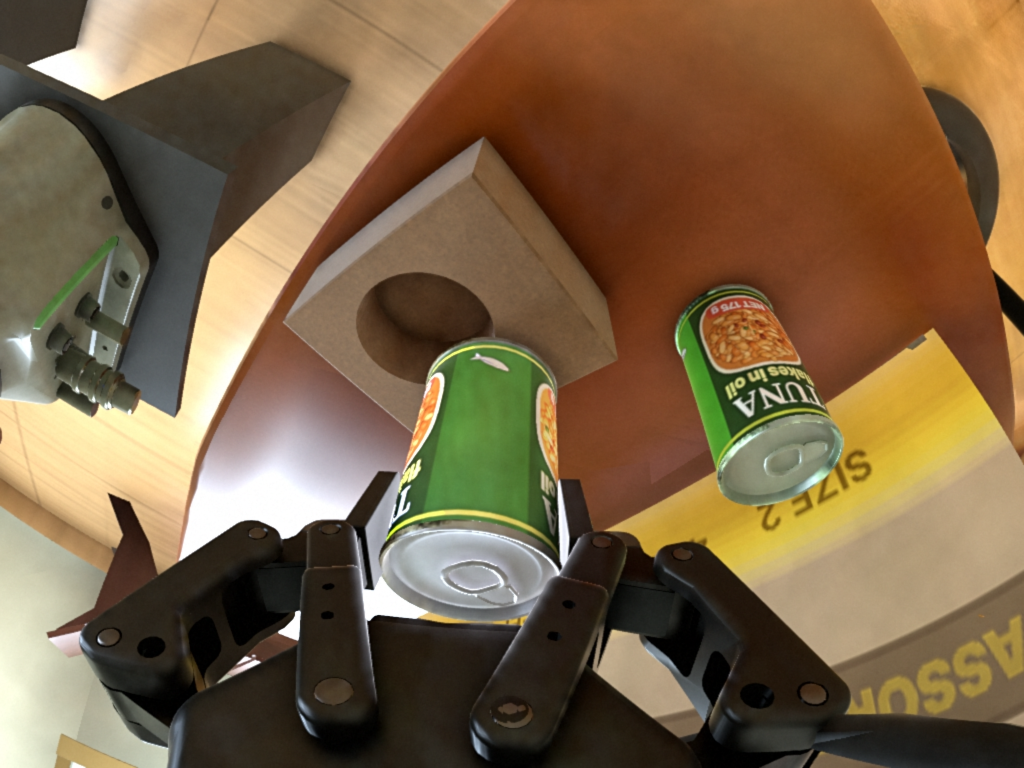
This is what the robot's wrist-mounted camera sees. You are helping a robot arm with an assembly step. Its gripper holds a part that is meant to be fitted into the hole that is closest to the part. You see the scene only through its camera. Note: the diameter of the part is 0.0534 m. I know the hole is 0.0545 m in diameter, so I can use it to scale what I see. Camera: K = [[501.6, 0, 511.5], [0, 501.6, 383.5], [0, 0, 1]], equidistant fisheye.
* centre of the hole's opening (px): [424, 333]
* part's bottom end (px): [491, 391]
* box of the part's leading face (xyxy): [427, 336, 556, 439]
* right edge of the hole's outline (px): [493, 345]
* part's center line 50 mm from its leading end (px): [480, 484]
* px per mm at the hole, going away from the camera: 2.0
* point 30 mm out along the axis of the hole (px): [409, 387]
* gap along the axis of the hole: 4.0 mm
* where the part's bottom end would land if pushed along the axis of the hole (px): [492, 385]
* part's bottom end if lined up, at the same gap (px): [422, 339]

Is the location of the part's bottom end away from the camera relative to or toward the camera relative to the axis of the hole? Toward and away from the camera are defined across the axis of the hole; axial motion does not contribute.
away

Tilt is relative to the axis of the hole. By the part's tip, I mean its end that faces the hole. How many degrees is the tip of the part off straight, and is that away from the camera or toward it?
6°, away from the camera

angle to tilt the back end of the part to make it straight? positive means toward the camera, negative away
-6°

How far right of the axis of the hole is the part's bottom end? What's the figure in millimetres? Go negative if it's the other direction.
30.3
